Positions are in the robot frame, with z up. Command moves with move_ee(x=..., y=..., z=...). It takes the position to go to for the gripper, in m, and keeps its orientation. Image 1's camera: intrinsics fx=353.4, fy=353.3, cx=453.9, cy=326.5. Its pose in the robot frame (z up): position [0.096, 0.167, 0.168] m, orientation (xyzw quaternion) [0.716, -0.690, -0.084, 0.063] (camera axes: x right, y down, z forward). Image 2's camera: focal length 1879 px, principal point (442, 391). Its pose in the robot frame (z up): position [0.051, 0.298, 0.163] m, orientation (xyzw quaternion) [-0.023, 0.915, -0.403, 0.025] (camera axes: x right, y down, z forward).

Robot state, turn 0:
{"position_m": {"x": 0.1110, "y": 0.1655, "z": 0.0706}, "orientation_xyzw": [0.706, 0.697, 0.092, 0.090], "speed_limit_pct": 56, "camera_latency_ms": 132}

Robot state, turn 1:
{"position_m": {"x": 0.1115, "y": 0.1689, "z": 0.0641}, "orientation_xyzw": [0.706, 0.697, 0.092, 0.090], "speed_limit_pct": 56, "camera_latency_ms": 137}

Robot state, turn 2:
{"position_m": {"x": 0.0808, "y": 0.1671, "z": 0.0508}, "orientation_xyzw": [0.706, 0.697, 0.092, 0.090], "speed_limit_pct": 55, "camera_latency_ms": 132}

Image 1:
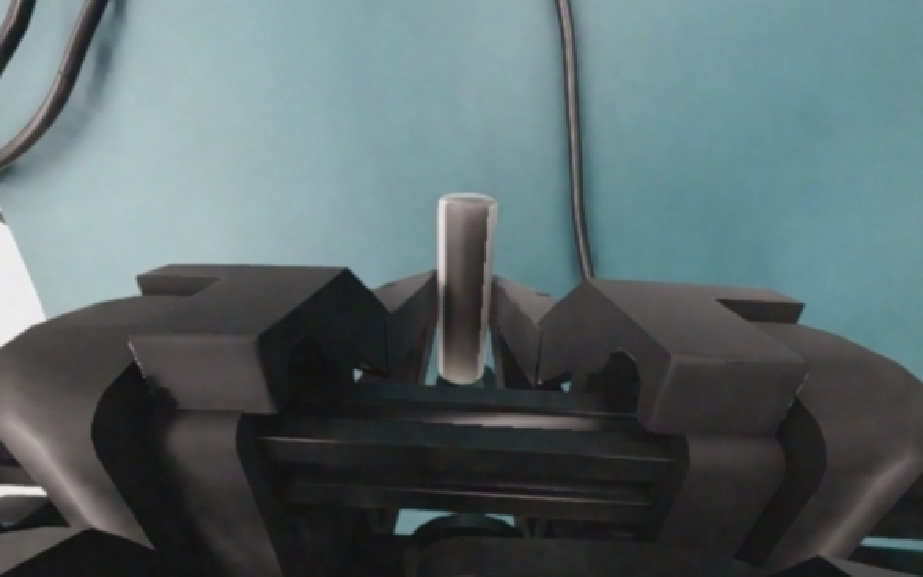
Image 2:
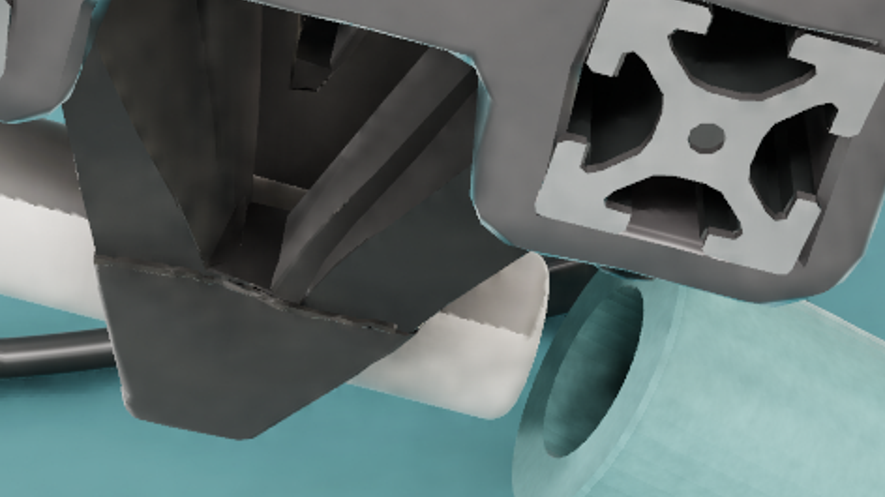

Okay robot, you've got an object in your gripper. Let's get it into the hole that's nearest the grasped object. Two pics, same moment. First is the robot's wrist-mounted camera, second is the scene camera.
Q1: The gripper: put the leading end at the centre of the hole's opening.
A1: move_ee(x=0.0748, y=0.1676, z=0.0475)

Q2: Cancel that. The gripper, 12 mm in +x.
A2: move_ee(x=0.0928, y=0.1671, z=0.0508)
